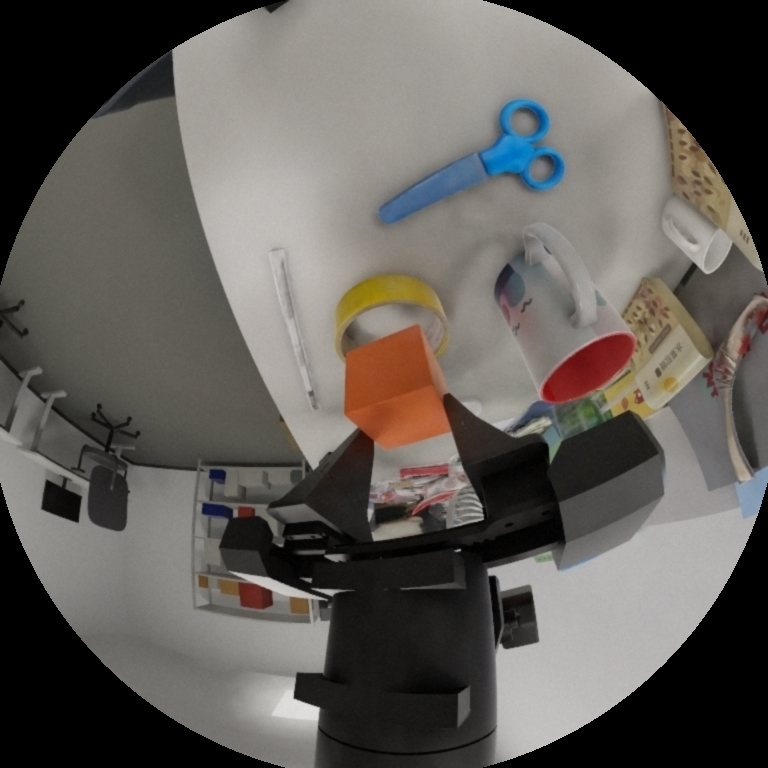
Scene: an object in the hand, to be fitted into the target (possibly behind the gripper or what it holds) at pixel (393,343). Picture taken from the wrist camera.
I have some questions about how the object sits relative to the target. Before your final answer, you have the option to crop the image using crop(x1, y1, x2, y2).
crop(290, 250, 540, 500)
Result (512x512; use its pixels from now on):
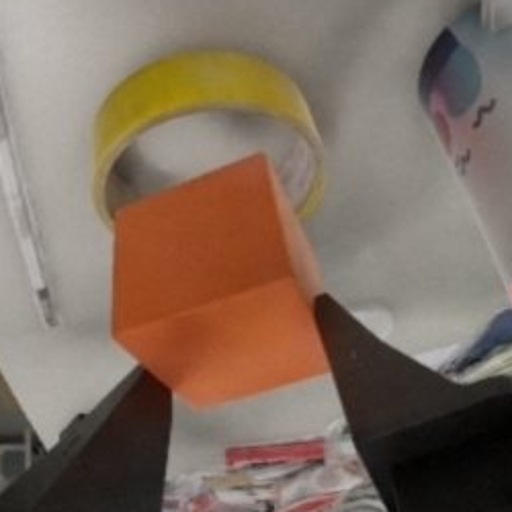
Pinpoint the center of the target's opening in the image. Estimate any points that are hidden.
(212, 191)
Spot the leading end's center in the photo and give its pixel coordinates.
(220, 232)
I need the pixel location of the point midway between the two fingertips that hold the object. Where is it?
(244, 332)
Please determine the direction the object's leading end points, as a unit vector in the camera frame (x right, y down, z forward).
[-0.07, -0.77, 0.63]
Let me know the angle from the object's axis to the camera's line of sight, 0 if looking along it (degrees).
47°
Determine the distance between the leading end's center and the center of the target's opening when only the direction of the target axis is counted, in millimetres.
26.5 mm
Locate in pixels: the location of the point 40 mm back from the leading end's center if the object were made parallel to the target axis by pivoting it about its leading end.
(238, 340)
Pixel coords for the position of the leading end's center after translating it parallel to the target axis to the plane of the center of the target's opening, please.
(210, 174)
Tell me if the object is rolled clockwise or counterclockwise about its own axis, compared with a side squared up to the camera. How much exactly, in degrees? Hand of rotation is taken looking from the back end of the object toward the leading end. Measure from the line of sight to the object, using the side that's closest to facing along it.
counterclockwise, 18°
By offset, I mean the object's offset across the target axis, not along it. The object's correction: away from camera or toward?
Away from the camera.
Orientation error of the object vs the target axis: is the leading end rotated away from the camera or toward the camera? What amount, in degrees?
away, 6°
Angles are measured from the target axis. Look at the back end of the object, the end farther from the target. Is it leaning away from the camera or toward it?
Toward it
